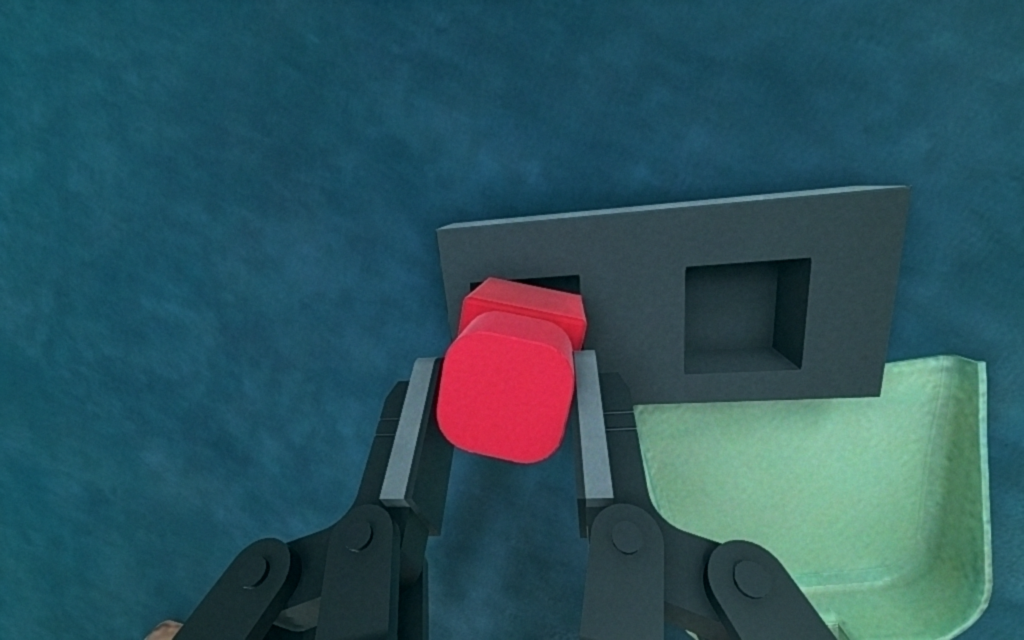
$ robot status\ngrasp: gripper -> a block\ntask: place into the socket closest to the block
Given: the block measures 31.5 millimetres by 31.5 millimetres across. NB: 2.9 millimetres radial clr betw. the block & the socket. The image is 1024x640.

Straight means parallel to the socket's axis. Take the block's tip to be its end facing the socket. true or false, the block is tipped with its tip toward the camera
false

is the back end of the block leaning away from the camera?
no

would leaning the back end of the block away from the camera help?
yes

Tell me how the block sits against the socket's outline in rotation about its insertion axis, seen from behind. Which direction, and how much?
Clockwise, 15.5 degrees

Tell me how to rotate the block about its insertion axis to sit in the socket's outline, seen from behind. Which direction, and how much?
Counterclockwise, 15.5 degrees

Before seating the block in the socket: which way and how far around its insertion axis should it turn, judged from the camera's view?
counterclockwise 15.5°

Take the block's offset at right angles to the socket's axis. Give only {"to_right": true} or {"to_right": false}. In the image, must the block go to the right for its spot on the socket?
{"to_right": true}

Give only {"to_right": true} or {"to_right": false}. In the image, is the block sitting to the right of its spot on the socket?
{"to_right": false}

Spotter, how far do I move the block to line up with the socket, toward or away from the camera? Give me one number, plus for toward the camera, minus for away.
-1 mm

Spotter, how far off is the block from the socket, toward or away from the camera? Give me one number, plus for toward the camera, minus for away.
+1 mm

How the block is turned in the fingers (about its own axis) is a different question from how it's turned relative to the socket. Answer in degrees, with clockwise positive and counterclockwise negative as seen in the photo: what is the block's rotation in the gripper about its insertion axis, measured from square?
+15.4°

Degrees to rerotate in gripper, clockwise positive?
-15.4°
